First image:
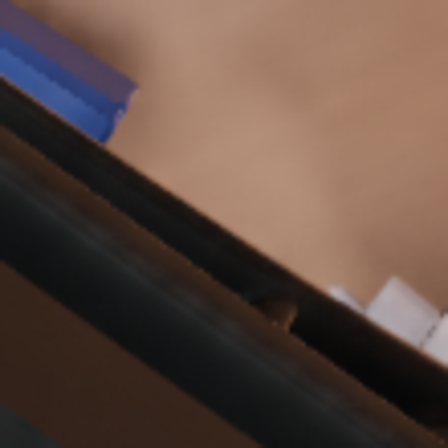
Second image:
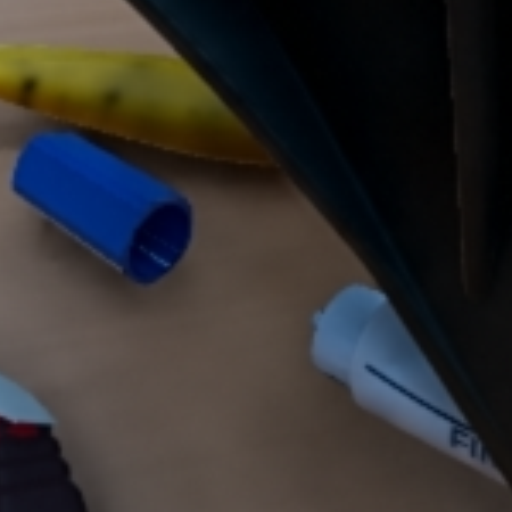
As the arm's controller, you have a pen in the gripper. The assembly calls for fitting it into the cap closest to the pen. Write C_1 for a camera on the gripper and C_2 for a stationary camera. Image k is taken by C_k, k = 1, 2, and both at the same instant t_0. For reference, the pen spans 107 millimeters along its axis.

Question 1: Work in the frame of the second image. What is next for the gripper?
Tilt the pen's rear end 6° toward the bottom of the picture and 8° to the far side, pivoting on its leading end. Move the pen 3.1 mm toward the bottom of the picture and 1.0 mm to the far side. Then slide it straight in.
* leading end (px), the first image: [322, 292]
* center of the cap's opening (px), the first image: [100, 145]
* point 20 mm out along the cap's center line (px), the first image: [237, 237]
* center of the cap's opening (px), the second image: [159, 241]
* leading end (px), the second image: [315, 317]
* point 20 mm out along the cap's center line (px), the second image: [247, 297]
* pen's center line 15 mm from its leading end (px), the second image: [399, 356]
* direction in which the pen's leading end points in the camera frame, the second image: [-0.68, -0.34, 0.65]
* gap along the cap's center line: 31.9 mm
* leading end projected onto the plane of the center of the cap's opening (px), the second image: [166, 224]
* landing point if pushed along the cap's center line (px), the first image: [100, 143]
